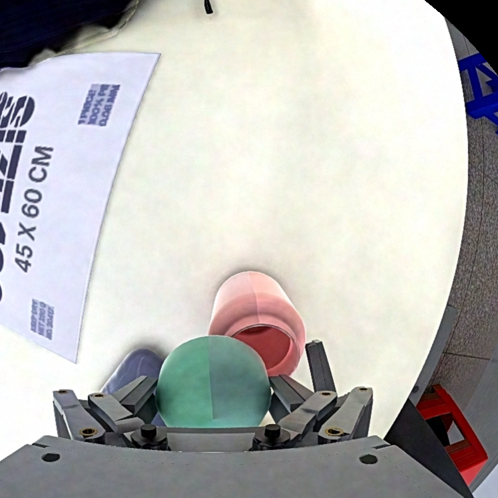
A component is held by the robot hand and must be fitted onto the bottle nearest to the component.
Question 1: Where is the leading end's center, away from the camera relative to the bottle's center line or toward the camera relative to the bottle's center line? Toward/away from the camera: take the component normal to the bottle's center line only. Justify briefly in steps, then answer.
Leading end at (213, 380), bottle at (260, 358)
Gap along the axis ≈ 7.7 mm
Pushed straight on, it lands at (214, 374)
Its miss has a component of 14.8 px away from the camera
Scale that way ≈ 1.21 px/mm
Offset = 14.8 / 1.21 = 12.2 mm
Answer: away
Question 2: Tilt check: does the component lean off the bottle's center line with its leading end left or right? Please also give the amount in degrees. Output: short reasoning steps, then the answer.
Leading end at (213, 380)
30 mm back along its center line: (213, 407)
If it were straight, that would be at (209, 407)
The difference has a component of 3.9 px right
At about 1.66 px/mm, that's 3.9 / 1.66 = 2.3 mm
Its back end leans asin(2.3 / 30) = 4° that way, so its leading end points left
Answer: left, 4°
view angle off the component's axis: 34°
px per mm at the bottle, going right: 1.4
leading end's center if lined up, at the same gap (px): (261, 364)
